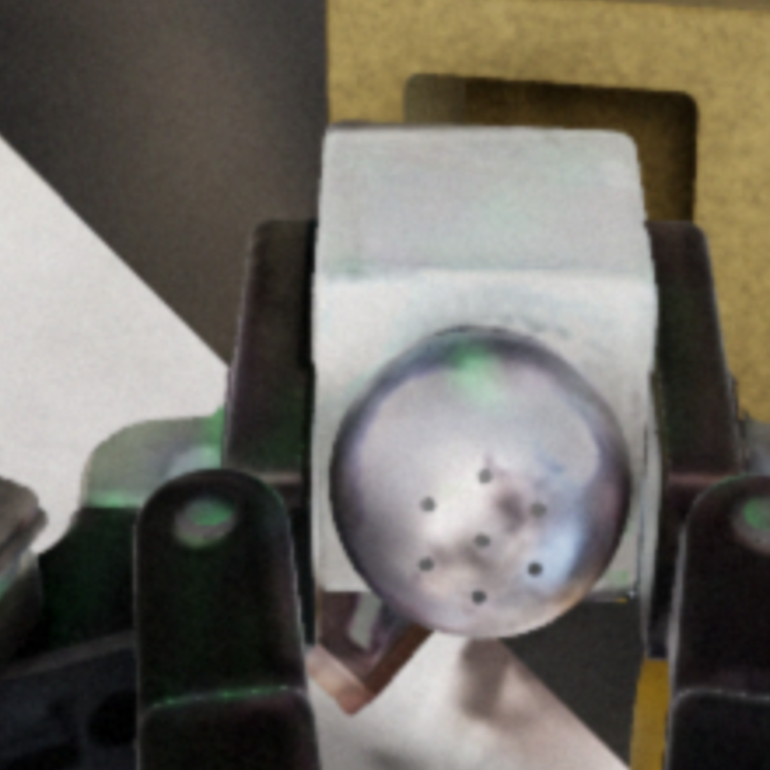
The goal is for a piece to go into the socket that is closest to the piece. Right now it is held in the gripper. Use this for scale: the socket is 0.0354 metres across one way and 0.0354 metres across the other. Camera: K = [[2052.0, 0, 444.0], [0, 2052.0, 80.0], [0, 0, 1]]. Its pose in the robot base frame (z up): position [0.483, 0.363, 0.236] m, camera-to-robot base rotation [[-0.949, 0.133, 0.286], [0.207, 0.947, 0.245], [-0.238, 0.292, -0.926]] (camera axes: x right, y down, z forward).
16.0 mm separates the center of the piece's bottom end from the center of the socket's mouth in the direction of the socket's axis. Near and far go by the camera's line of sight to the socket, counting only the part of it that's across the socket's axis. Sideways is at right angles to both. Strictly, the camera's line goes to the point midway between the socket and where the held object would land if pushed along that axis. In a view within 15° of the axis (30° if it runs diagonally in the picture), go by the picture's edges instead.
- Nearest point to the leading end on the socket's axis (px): (519, 272)
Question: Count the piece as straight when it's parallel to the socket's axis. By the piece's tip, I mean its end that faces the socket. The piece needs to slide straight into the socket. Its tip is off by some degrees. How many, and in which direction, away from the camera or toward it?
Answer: 13 degrees, away from the camera.
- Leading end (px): (473, 272)
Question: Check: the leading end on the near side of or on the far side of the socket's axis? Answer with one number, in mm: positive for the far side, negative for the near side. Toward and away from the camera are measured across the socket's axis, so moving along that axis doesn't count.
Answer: 3
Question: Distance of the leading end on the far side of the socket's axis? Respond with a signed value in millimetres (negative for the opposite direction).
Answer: 3
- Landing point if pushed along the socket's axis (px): (503, 222)
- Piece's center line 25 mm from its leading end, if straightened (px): (419, 365)
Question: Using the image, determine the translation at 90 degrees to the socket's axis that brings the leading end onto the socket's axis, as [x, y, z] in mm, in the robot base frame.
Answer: [-5.3, 0.6, 0.0]
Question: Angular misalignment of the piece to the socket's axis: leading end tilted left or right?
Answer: Left
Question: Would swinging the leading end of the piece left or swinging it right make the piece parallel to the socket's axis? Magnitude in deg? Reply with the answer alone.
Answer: Right, 8 deg
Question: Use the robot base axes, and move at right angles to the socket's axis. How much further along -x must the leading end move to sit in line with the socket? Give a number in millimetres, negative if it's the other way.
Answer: 5
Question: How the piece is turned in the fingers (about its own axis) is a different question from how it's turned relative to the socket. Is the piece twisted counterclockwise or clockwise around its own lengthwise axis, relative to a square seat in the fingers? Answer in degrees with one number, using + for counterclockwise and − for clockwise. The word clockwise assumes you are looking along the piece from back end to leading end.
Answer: -2
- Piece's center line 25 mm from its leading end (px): (475, 335)
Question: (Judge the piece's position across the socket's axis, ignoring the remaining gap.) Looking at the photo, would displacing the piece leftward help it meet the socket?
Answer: No
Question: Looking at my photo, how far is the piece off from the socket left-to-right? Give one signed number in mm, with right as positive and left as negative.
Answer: -4 mm
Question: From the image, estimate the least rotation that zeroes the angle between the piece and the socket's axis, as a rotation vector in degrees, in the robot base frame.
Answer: [-5, 15, 0]
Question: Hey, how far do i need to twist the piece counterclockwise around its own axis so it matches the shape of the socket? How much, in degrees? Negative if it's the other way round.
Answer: 1
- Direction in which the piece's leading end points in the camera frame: [0.01, -0.16, 0.99]
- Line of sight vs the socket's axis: 24 deg
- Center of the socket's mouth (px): (546, 222)
